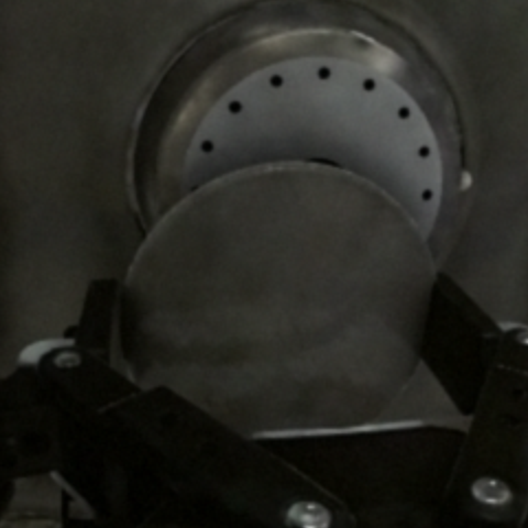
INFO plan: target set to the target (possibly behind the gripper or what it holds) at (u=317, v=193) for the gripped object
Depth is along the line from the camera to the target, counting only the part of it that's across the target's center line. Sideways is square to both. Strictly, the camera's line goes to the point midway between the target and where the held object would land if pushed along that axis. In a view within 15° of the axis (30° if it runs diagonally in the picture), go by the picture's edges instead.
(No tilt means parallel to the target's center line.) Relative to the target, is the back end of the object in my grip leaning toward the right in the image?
Yes
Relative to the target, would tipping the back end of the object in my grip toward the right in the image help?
No
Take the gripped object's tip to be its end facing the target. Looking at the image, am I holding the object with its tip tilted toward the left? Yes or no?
Yes
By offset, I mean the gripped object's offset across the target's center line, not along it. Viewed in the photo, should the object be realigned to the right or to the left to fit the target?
Right
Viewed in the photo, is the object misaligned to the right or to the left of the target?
Left
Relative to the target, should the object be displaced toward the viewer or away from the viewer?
Toward the viewer
